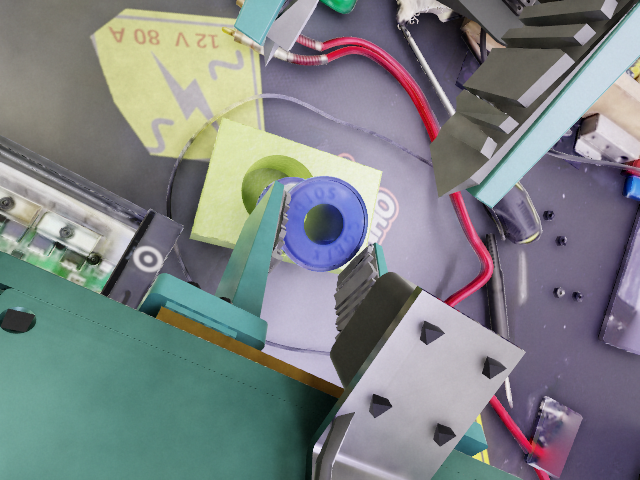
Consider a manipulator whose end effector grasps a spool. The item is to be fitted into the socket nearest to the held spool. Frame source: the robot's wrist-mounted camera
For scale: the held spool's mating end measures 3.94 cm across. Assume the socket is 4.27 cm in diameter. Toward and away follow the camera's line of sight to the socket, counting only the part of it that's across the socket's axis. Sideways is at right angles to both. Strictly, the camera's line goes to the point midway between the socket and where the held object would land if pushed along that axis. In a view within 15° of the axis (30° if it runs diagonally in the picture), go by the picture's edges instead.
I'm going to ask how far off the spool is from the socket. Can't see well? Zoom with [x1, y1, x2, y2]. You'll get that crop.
[150, 60, 370, 280]
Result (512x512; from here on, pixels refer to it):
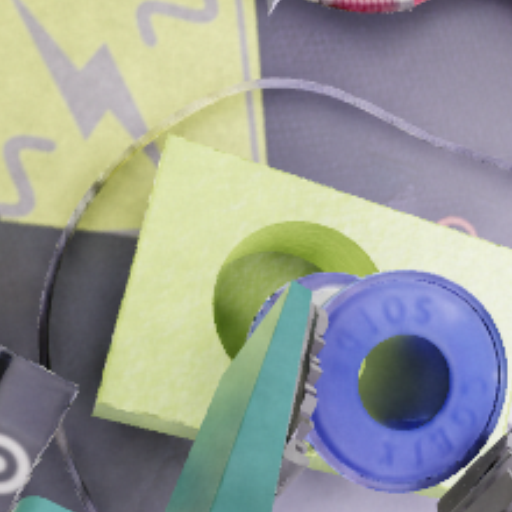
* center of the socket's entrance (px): (303, 308)
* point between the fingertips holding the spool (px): (383, 408)
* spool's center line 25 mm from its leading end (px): (360, 369)
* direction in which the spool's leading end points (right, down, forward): [-0.31, -0.15, 0.94]
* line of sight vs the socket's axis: 17°
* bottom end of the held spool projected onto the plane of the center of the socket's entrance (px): (320, 362)
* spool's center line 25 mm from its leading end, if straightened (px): (362, 343)

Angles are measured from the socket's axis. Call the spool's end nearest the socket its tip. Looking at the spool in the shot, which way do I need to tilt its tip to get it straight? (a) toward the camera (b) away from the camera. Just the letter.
a
